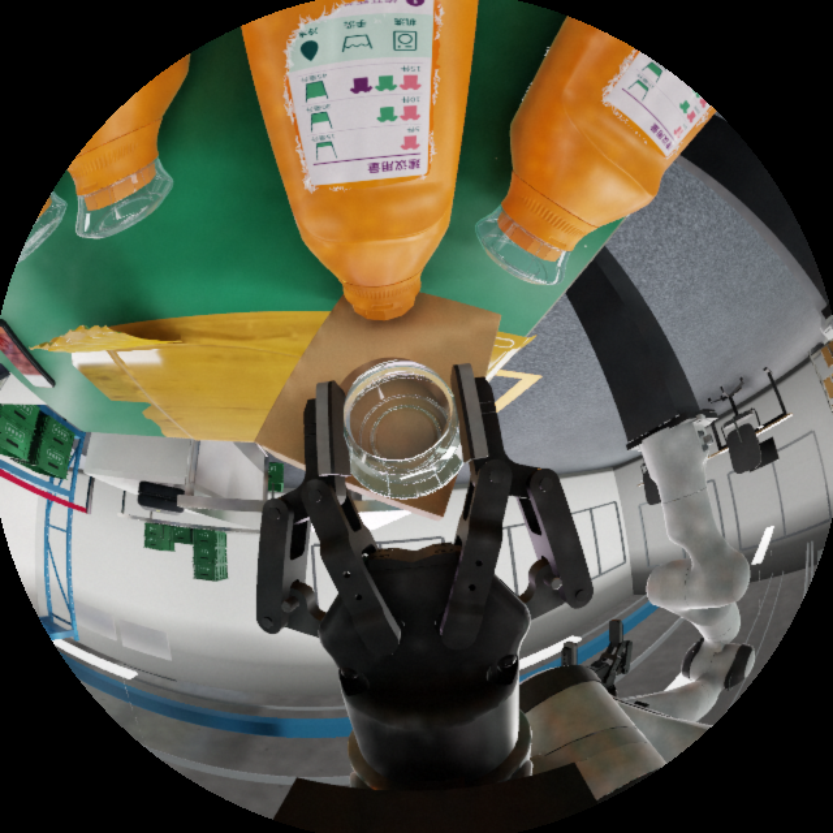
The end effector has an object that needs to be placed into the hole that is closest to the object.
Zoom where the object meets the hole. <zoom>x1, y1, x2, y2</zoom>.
<zoom>260, 310, 570, 620</zoom>
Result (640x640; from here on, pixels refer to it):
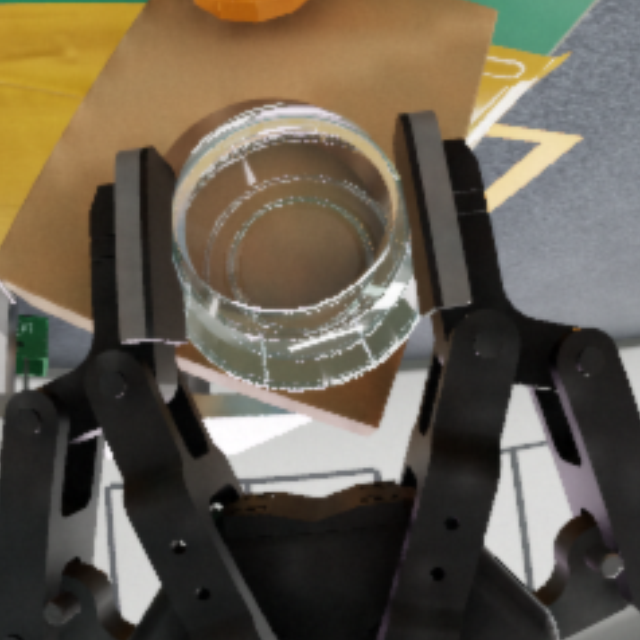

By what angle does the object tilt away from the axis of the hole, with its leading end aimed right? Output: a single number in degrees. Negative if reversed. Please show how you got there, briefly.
Leading end at (300, 264)
30 mm back along its center line: (286, 216)
If it were straight, that would be at (297, 213)
The difference has a component of 10.4 px left
At about 5.01 px/mm, that's 10.4 / 5.01 = 2.1 mm
Its rear end leans asin(2.1 / 30) = 4° that way, so its leading end points right
Answer: 4

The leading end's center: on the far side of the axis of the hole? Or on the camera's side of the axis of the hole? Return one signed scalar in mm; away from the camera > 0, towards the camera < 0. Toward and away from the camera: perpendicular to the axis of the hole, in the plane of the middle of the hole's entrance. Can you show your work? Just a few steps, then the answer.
Leading end at (300, 264), hole at (267, 197)
Gap along the axis ≈ 4.0 mm
Pushed straight in, it lands at (300, 269)
Its miss has a component of 75.8 px towards the camera
Scale that way ≈ 3.57 px/mm
Offset = 75.8 / 3.57 = 21.2 mm
Answer: -21.2

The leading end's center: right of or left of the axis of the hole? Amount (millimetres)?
right, 6.3 mm
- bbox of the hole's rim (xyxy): [149, 98, 389, 316]
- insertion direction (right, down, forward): [-0.01, 0.41, 0.91]
